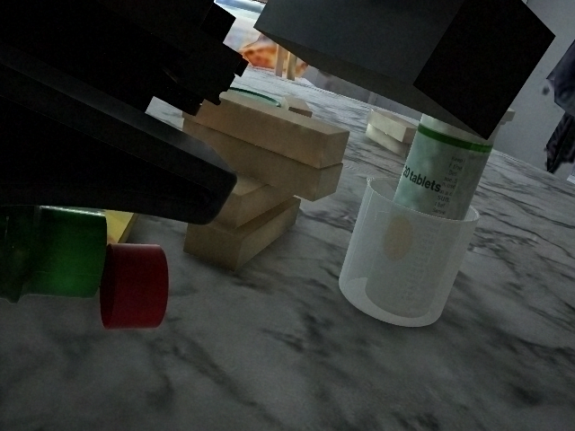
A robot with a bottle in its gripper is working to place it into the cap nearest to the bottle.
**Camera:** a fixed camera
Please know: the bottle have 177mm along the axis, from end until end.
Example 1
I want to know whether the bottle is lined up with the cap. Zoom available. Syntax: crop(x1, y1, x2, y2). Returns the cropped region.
crop(0, 100, 270, 370)
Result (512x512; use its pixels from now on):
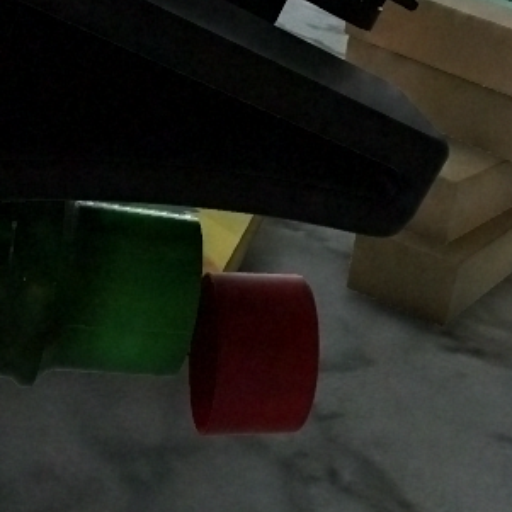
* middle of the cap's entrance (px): (203, 353)
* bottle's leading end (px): (181, 295)
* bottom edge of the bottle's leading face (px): (171, 377)
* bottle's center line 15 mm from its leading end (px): (63, 283)
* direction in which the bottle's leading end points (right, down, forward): [0.86, 0.14, 0.50]
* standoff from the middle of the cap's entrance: 4.1 mm
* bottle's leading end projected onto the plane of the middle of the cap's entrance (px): (212, 296)
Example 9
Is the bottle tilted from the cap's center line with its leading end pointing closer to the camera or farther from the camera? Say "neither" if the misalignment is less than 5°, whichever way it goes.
neither
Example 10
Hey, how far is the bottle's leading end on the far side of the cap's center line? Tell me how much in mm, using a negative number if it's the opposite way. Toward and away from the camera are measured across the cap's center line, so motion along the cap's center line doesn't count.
-5.3
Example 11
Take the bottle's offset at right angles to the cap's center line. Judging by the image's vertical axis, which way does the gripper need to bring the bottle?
Down
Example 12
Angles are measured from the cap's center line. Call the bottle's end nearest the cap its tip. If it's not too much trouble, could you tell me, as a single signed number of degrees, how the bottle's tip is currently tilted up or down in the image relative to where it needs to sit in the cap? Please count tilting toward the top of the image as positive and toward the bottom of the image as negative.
-4.7°
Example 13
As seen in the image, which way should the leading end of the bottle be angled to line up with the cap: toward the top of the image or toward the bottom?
top
